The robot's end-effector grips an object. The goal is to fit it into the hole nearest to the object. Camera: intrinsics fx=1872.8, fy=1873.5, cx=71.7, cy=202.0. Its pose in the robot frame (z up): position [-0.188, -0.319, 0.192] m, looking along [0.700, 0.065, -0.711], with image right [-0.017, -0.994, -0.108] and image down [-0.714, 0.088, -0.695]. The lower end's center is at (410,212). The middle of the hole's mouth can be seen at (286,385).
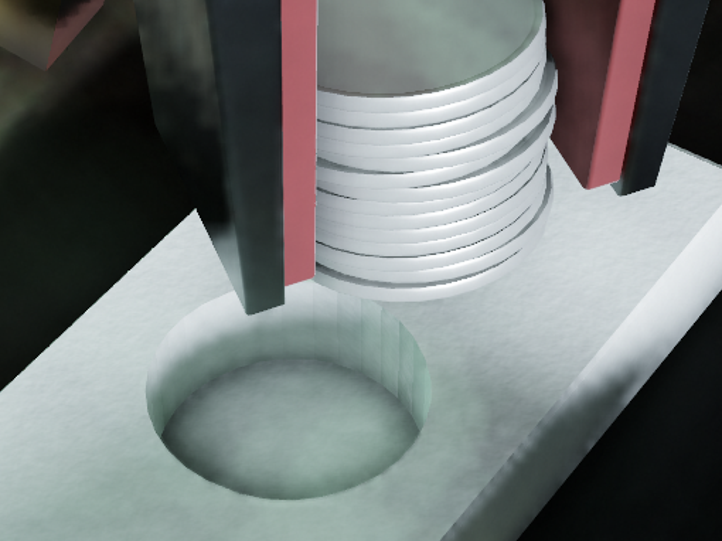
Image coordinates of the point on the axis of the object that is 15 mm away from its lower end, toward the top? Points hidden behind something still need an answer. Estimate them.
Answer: (401,76)

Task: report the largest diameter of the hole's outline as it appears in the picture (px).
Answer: 285

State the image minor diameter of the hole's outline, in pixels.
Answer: 217

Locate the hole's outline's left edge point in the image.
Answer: (145,384)

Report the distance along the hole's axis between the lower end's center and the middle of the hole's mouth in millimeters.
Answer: 20.4 mm

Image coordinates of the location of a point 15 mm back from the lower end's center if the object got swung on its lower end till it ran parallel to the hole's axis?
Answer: (413,92)

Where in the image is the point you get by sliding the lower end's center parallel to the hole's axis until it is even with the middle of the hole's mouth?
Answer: (406,354)

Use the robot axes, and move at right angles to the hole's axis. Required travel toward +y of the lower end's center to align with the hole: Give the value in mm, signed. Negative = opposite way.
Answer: 12.1

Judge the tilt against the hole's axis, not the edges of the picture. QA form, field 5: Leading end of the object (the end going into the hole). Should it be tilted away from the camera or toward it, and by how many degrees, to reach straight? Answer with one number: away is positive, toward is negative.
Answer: 8.6°

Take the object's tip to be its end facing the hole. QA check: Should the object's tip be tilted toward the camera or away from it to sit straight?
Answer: The tip should be tilted 8.6° away from the camera.

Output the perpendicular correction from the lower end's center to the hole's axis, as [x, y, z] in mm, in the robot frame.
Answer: [-2.6, 12.1, 0.0]

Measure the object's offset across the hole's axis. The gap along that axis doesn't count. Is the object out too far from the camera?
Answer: Yes

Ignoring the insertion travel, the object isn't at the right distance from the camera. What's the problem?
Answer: It's too far from the camera.

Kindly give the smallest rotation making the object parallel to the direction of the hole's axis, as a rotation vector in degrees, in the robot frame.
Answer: [3, -9, 0]

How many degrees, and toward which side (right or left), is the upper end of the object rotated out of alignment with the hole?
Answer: 3.6° to the left

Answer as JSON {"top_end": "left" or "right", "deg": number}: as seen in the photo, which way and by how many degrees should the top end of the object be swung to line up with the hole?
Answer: {"top_end": "right", "deg": 3.6}

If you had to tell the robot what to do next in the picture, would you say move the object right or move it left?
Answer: I'd say move it left.

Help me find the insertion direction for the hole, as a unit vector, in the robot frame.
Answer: [0.00, 0.00, -1.00]
